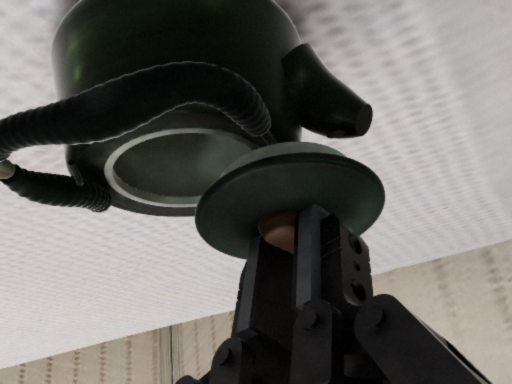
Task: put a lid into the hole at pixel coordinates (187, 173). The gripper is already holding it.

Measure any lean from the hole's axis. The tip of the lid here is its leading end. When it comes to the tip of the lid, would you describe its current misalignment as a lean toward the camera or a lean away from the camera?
Away
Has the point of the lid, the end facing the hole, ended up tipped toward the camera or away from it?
Away from it
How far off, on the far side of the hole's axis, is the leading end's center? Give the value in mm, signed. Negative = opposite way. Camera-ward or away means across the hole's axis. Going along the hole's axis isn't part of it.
-12.4
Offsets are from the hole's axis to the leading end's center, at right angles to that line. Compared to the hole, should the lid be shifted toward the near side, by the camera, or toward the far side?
Toward the far side, 12.4 mm.
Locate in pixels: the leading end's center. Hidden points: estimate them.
(285, 185)
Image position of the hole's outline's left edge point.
(114, 181)
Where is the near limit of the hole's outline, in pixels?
(176, 134)
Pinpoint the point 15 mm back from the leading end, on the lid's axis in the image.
(291, 223)
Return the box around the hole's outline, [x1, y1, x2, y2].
[113, 133, 260, 204]
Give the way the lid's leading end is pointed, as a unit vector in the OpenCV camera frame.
[-0.10, -0.82, 0.56]
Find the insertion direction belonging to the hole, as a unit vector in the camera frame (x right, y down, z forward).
[-0.11, -0.89, 0.44]
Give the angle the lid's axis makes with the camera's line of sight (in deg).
55
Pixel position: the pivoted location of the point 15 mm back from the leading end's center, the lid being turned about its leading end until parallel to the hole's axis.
(291, 226)
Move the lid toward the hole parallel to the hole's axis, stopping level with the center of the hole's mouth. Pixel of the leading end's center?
(279, 147)
